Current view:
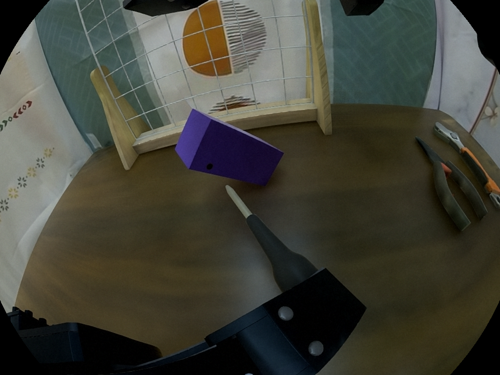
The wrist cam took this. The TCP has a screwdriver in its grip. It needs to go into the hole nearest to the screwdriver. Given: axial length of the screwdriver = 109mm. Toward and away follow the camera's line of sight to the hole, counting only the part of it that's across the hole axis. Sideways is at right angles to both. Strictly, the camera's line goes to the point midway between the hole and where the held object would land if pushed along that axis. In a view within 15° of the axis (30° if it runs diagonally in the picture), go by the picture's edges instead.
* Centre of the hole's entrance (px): x=209, y=166
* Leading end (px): x=226, y=186
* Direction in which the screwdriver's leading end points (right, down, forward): [-0.50, -0.56, 0.66]
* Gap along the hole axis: 28.4 mm
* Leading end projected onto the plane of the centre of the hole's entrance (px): x=210, y=168

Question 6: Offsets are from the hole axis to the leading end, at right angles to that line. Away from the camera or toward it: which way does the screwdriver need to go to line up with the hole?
toward

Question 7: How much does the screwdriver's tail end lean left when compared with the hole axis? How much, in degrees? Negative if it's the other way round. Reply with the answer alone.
4

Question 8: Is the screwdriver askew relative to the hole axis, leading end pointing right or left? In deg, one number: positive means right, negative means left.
4
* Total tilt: 5°
